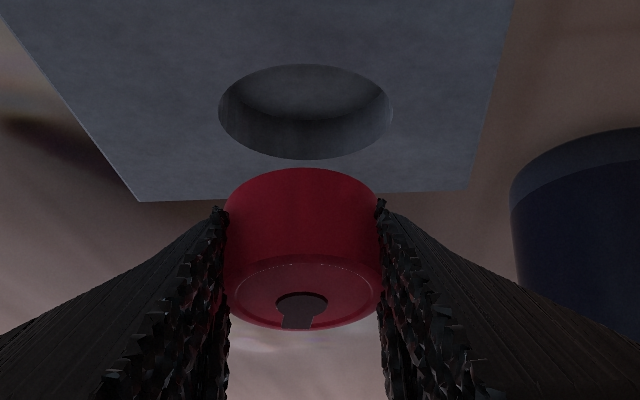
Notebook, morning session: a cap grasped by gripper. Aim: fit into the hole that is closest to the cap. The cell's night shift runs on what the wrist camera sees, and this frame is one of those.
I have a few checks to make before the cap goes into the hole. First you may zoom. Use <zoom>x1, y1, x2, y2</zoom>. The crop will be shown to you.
<zoom>90, 10, 480, 400</zoom>
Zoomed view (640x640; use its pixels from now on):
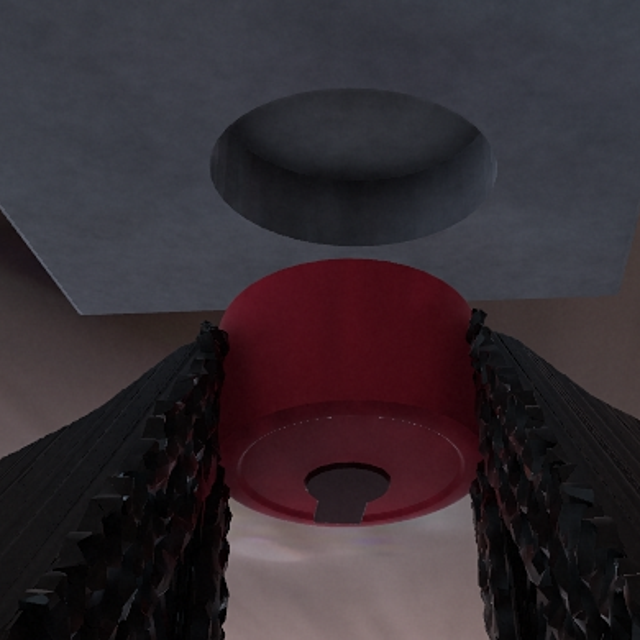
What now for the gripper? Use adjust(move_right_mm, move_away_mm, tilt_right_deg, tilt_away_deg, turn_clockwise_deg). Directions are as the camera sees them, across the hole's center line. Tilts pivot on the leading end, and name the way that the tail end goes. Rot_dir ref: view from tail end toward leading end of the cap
adjust(0.4, -0.4, -2, 9, 0)
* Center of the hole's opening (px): (353, 176)
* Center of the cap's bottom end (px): (348, 335)
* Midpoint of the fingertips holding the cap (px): (349, 372)
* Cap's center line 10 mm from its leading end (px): (349, 405)
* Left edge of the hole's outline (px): (210, 174)
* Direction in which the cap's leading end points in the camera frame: [-0.03, -0.82, 0.58]
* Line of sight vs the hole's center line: 57°
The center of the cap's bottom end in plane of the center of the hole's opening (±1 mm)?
No
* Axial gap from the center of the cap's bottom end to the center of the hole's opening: 23.1 mm
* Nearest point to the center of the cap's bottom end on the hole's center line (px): (351, 334)
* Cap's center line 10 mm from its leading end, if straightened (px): (347, 411)
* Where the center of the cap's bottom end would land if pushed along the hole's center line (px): (350, 178)
